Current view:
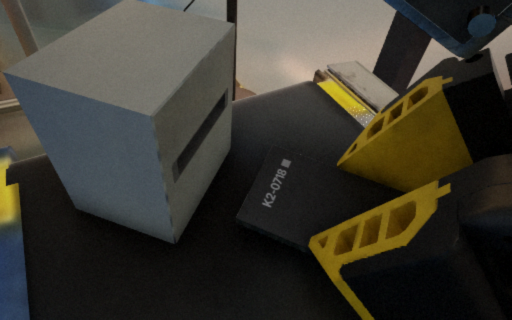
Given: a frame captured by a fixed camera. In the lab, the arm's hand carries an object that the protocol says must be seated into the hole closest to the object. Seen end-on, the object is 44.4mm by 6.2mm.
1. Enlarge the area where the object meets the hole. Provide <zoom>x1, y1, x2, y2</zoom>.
<zoom>80, 50, 330, 300</zoom>
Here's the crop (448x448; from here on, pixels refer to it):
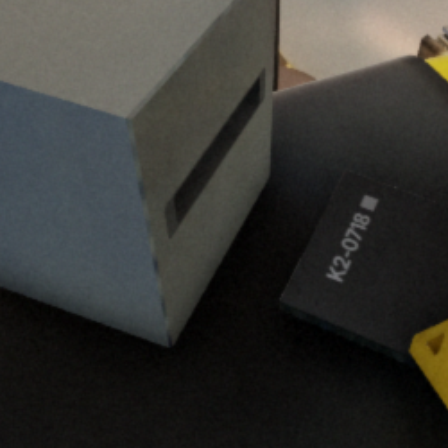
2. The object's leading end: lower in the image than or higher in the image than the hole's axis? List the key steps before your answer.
Leading end at (314, 235), hole at (222, 144)
Gap along the axis ≈ 24.7 mm
Pushed straight in, it lands at (231, 209)
Its miss has a component of 59.3 px toward the bottom of the picture
Scale that way ≈ 3.82 px/mm
Offset = 59.3 / 3.82 = 15.5 mm
Answer: Lower
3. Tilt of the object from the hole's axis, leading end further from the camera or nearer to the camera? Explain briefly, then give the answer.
If it were straight, the object would be seen about 82° from end-on
It's seen about 79° from end-on
Its rear end leans 82 - 79 = 3° nearer to the camera, so its leading end points further from the camera
Answer: Further
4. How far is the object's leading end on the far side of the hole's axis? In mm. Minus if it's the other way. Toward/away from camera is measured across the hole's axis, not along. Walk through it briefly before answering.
Leading end at (314, 235), hole at (222, 144)
Gap along the axis ≈ 24.7 mm
Pushed straight in, it lands at (231, 209)
Its miss has a component of 27.6 px further from the camera
Scale that way ≈ 1.18 px/mm
Offset = 27.6 / 1.18 = 23.4 mm
Answer: 23.4
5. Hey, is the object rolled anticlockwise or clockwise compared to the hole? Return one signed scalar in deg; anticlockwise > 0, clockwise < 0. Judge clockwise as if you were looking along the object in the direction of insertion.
13
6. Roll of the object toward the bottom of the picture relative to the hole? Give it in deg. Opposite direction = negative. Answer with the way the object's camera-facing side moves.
13
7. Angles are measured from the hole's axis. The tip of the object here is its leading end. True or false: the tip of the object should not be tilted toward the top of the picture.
True
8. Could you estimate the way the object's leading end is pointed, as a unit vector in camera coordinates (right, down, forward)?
[-0.91, -0.34, 0.22]
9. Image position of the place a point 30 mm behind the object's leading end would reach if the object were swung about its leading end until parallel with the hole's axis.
(420, 269)
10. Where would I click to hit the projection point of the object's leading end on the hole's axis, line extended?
(318, 172)
